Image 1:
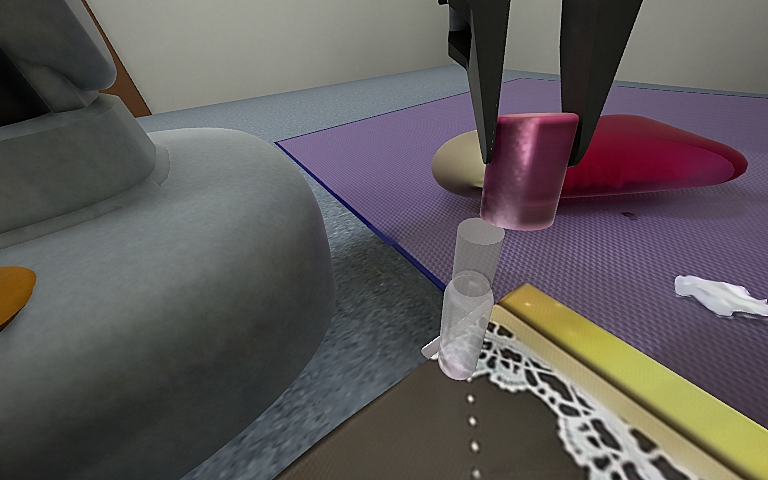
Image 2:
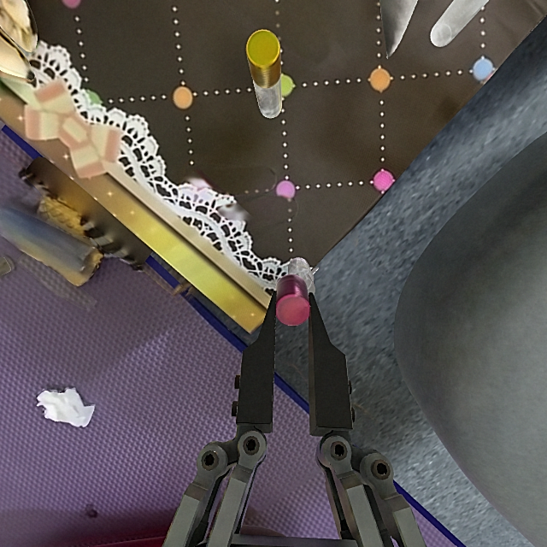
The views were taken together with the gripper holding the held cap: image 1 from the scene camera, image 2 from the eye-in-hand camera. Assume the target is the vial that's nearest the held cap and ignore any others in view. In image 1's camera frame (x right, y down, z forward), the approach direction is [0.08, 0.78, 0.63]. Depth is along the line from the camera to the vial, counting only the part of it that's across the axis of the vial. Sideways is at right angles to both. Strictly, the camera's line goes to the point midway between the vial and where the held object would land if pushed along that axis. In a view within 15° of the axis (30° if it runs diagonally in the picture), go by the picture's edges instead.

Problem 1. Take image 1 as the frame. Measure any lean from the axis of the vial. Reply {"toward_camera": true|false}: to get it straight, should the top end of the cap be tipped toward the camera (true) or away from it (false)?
{"toward_camera": true}
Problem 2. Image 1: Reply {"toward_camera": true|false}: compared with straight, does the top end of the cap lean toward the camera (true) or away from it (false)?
{"toward_camera": false}
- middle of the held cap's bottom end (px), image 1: [514, 217]
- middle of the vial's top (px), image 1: [480, 230]
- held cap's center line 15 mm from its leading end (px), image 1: [526, 155]
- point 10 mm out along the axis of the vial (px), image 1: [486, 199]
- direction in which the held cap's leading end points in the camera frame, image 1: [0.04, 0.90, 0.44]
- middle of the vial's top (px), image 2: [303, 289]
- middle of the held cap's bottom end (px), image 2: [291, 288]
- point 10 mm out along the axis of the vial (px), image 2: [305, 293]
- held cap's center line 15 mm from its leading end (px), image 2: [292, 302]
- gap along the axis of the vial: 6.2 mm
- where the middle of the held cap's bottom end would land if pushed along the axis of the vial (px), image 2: [291, 286]
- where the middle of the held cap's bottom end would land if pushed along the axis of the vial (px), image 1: [509, 236]
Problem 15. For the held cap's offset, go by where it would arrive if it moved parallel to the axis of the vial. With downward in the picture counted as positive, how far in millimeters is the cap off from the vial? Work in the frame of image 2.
-1.9 mm
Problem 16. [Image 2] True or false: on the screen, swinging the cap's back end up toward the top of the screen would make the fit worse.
False
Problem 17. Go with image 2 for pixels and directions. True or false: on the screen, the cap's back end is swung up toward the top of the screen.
False
